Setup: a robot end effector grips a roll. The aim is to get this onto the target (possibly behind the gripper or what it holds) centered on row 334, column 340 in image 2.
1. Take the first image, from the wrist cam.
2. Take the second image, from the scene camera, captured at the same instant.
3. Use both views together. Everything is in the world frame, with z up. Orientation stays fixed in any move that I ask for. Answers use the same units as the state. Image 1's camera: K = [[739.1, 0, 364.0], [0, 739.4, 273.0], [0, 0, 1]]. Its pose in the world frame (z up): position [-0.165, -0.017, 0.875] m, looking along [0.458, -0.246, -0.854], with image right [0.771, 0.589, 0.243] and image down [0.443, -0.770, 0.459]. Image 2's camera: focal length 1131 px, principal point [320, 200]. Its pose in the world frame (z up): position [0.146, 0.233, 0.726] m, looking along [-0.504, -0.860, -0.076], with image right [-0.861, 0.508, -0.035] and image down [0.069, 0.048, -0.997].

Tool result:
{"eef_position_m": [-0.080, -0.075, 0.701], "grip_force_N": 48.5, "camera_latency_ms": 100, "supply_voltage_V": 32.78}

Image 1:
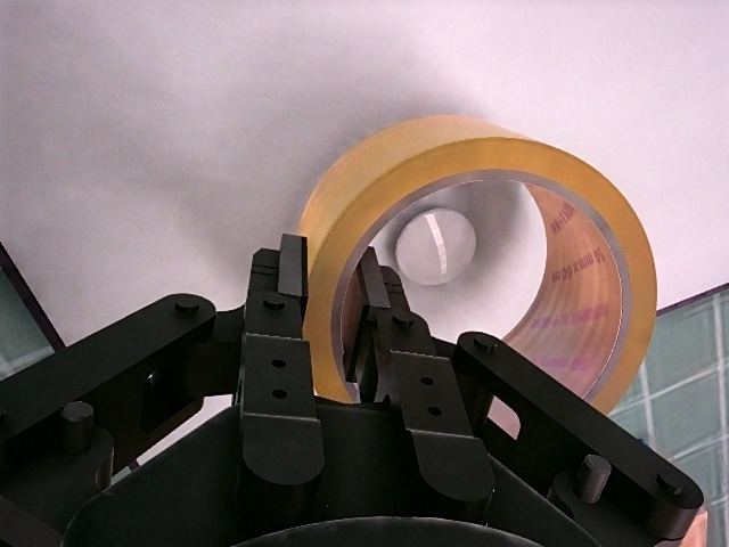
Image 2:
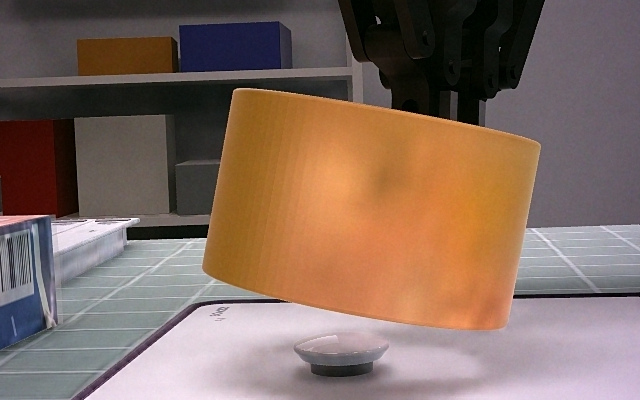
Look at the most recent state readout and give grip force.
48.5 N

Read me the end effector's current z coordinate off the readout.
0.701 m
